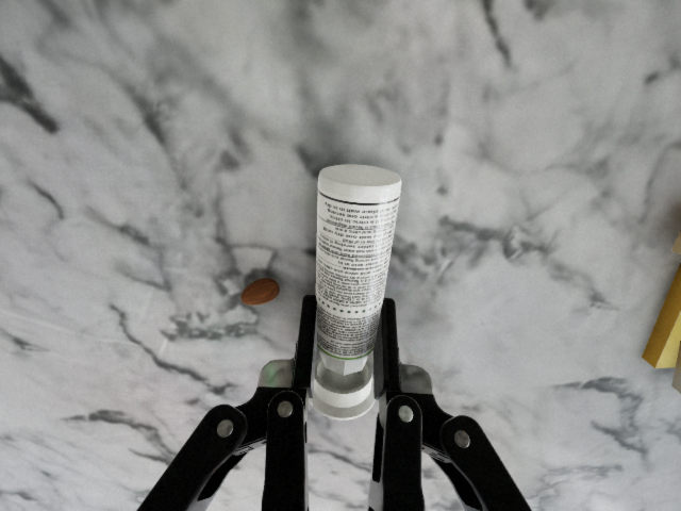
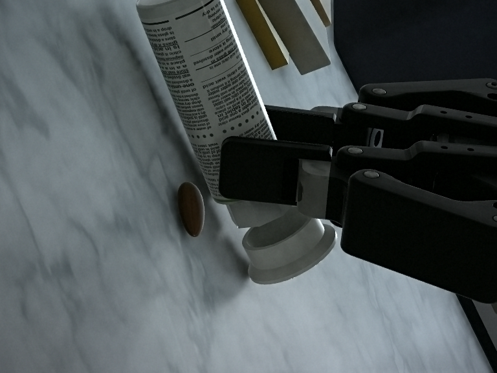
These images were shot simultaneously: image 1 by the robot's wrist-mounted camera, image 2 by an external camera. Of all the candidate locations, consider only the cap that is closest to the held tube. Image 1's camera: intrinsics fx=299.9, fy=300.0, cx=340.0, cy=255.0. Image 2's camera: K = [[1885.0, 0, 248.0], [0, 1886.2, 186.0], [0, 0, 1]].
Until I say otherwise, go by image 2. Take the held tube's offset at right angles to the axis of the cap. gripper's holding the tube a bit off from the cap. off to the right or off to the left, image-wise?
to the left
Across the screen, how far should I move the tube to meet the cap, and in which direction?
2.0 mm to the right
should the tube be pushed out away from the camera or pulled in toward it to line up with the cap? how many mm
pulled in toward the camera, 1.0 mm
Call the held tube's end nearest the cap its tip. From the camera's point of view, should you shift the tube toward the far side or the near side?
The near side
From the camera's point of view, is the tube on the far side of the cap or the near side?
The far side
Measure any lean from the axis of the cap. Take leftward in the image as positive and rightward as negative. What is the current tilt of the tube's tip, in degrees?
6.2°
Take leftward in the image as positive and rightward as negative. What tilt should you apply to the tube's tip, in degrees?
-6.2°
